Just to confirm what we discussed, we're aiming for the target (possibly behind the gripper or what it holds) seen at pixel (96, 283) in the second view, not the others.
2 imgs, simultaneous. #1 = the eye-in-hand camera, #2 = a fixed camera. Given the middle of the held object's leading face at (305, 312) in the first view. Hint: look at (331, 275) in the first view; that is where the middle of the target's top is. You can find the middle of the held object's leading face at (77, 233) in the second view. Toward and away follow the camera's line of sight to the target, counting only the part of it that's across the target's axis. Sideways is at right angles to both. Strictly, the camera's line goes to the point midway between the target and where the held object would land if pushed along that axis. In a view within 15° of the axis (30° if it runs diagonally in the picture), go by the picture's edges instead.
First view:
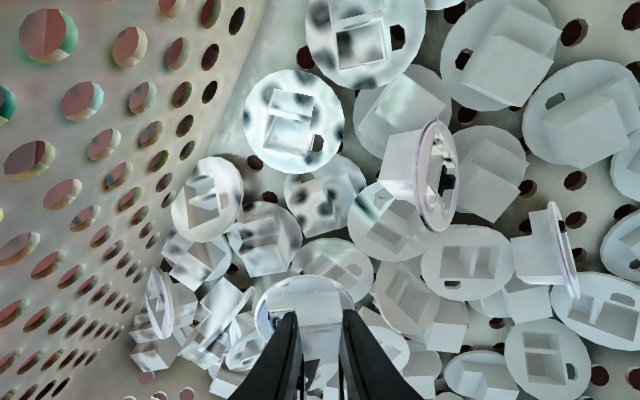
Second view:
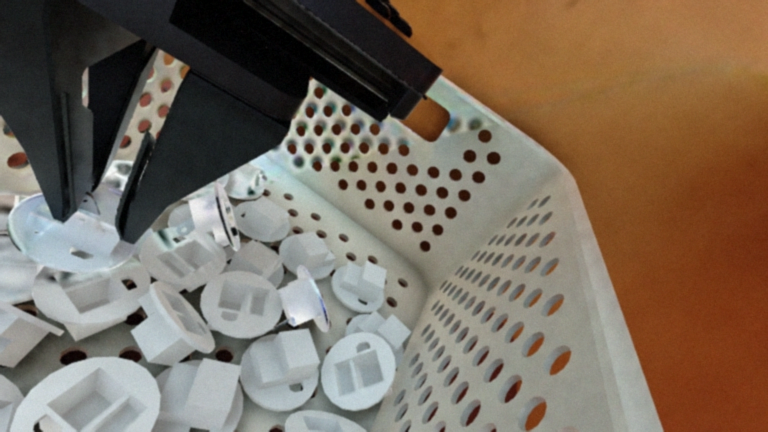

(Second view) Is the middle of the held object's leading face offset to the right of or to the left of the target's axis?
Left
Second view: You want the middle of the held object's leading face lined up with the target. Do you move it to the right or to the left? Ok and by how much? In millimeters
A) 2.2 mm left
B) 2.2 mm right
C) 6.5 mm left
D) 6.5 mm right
D
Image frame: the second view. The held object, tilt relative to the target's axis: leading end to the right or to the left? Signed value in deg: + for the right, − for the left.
-12
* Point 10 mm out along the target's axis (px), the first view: (329, 292)
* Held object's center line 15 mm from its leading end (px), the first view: (308, 349)
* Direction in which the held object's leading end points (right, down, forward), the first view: [-0.10, -0.39, 0.91]
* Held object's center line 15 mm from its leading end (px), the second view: (93, 202)
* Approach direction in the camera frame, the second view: [-0.48, 0.73, 0.50]
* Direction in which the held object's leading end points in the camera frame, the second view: [-0.65, 0.65, 0.39]
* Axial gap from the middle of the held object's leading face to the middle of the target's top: 21.2 mm
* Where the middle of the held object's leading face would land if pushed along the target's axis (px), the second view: (73, 276)
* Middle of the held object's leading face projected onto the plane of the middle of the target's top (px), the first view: (313, 272)
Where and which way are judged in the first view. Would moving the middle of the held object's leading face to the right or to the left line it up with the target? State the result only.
Right
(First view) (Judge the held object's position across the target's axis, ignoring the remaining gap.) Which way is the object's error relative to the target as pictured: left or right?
Left
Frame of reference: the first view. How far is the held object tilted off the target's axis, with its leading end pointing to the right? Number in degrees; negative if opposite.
-12
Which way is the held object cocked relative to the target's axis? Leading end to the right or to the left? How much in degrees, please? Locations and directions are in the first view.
12 degrees left
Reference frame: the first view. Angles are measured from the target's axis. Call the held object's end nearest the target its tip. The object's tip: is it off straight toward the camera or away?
Away, by 3°.
